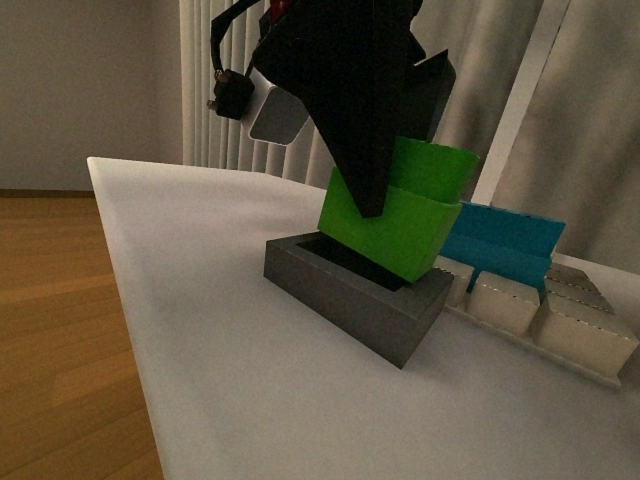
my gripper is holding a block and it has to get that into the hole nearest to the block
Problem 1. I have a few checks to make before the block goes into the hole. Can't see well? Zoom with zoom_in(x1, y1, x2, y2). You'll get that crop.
zoom_in(280, 90, 550, 360)
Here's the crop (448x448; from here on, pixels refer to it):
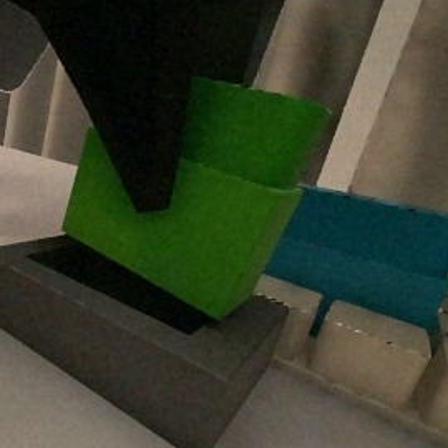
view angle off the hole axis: 69°

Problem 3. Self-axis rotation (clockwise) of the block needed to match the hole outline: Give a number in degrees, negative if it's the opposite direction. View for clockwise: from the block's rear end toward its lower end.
0
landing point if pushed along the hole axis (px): (146, 281)
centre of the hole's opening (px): (122, 278)

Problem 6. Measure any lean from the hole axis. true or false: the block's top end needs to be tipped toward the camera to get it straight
false

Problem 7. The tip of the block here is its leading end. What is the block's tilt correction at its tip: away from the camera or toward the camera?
The tip needs 3° toward the camera.
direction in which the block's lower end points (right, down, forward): [-0.25, 0.89, 0.38]
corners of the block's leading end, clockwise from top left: (59, 230), (106, 223), (250, 296), (218, 321)
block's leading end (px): (151, 262)
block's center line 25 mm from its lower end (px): (176, 193)
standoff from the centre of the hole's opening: 7.5 mm

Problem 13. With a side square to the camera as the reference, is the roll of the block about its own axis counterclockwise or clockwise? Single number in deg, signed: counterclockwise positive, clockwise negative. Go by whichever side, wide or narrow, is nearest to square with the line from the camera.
-23

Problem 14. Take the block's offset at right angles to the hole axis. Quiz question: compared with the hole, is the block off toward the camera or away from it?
Away from it

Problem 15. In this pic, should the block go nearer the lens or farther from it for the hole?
Nearer
